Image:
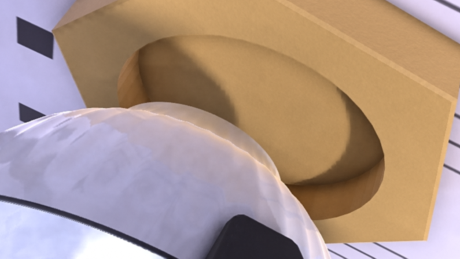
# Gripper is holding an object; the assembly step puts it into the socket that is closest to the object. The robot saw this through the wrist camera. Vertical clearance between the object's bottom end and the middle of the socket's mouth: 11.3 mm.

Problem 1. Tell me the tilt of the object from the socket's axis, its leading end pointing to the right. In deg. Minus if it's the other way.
-1
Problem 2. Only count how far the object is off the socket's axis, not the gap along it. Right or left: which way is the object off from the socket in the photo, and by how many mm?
Left, 10.0 mm
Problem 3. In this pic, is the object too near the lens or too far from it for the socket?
Too far
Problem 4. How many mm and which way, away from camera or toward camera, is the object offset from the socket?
7.2 mm away from the camera.
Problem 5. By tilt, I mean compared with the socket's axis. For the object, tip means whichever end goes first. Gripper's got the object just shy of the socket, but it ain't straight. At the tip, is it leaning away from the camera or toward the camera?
Away
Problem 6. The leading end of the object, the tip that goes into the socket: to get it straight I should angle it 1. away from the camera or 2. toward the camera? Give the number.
2
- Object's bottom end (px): (193, 166)
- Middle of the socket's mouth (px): (243, 140)
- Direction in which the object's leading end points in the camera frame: [0.33, -0.69, 0.65]
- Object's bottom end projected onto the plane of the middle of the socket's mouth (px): (207, 137)
